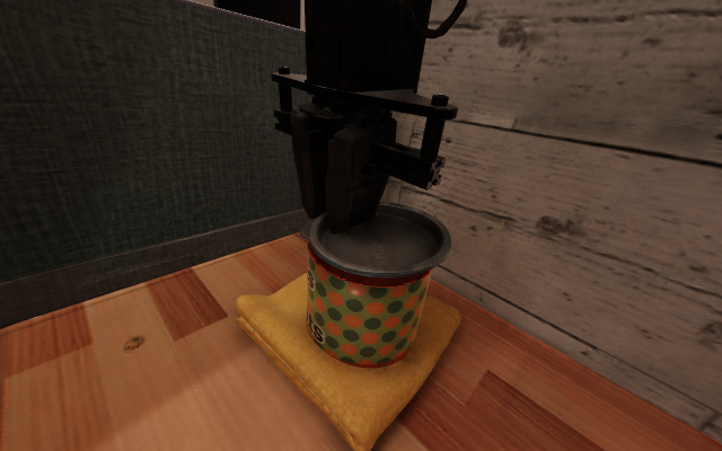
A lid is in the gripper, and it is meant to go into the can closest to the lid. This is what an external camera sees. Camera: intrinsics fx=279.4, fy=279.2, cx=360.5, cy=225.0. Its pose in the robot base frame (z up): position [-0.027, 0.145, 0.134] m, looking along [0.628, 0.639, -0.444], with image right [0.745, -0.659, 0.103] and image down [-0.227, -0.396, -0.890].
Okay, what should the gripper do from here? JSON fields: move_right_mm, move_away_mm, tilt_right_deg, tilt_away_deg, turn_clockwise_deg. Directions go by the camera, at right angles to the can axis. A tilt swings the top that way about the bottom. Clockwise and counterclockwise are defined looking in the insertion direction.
{"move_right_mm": -3.2, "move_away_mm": 4.4, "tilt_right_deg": 4, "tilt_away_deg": 3, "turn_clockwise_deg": 0}
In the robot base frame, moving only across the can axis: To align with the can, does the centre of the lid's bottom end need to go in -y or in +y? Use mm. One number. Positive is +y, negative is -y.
5
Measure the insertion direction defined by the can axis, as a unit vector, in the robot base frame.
[0.00, 0.00, -1.00]
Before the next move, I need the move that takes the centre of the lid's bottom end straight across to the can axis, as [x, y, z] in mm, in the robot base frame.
[1.2, 5.3, 0.0]
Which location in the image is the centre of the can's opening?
[371, 246]
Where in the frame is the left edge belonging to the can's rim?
[312, 237]
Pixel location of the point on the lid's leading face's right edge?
[437, 246]
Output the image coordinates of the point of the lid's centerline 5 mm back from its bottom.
[379, 232]
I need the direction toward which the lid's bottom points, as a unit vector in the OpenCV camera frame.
[-0.03, 0.88, 0.48]
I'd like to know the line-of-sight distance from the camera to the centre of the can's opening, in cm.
14.2 cm
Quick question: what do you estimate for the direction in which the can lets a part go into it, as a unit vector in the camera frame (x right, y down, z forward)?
[-0.10, 0.89, 0.44]
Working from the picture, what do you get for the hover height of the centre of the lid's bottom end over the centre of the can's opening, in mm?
6 mm
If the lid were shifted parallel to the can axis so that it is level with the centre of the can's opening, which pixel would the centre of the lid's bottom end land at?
[377, 251]
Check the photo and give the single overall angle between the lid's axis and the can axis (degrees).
5°
